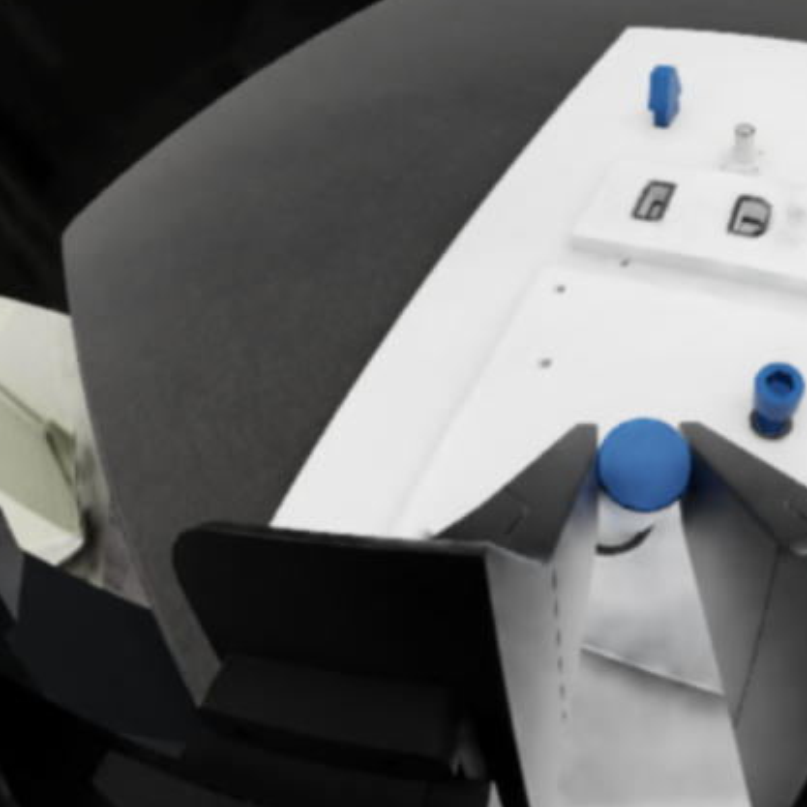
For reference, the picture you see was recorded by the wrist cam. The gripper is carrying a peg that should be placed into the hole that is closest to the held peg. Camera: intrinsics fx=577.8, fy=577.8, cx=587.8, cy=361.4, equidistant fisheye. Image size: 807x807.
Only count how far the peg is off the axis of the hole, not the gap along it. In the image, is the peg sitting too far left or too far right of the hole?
Right
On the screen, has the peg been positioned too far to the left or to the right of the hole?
It has been positioned too far to the right.
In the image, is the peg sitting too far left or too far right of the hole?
Right
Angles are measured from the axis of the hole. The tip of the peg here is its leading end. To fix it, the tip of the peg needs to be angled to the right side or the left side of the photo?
It needs to be angled to the right side.
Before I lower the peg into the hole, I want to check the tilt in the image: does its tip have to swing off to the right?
Yes
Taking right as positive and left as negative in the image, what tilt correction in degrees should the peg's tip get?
4°
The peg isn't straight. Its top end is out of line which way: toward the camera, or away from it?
toward
